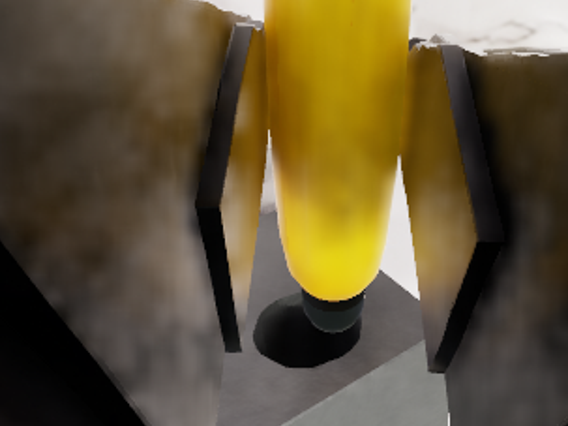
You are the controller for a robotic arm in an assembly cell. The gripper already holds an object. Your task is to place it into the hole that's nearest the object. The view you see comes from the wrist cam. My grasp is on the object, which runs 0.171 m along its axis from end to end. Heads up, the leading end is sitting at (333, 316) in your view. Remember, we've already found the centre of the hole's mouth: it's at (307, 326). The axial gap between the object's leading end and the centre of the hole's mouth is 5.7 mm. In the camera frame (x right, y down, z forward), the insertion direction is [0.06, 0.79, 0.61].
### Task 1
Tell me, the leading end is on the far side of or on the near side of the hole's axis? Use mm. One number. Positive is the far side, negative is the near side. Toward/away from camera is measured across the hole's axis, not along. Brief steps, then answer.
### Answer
Leading end at (333, 316), hole at (307, 326)
Gap along the axis ≈ 5.7 mm
Pushed straight in, it lands at (335, 336)
Its miss has a component of 14.1 px to the near side
Scale that way ≈ 3.31 px/mm
Offset = 14.1 / 3.31 = 4.3 mm
So: -4.3

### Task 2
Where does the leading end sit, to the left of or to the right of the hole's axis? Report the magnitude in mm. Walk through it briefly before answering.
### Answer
Leading end at (333, 316), hole at (307, 326)
Gap along the axis ≈ 5.7 mm
Pushed straight in, it lands at (335, 336)
Its miss has a component of 25.8 px right
Scale that way ≈ 4.73 px/mm
Offset = 25.8 / 4.73 = 5.5 mm
So: Right, 5.5 mm

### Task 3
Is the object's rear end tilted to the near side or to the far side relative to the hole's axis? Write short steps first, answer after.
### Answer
Leading end at (333, 316)
50 mm back along its center line: (337, 98)
If it were straight, that would be at (304, 78)
The difference has a component of 18.9 px to the near side
At about 2.59 px/mm, that's 18.9 / 2.59 = 7.3 mm
Its rear end leans asin(7.3 / 50) = 8° that way, so its leading end points to the far side
So: Near side
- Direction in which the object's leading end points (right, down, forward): [-0.04, 0.71, 0.71]
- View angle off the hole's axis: 46°
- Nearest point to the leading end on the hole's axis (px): (304, 306)
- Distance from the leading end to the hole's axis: 6.9 mm
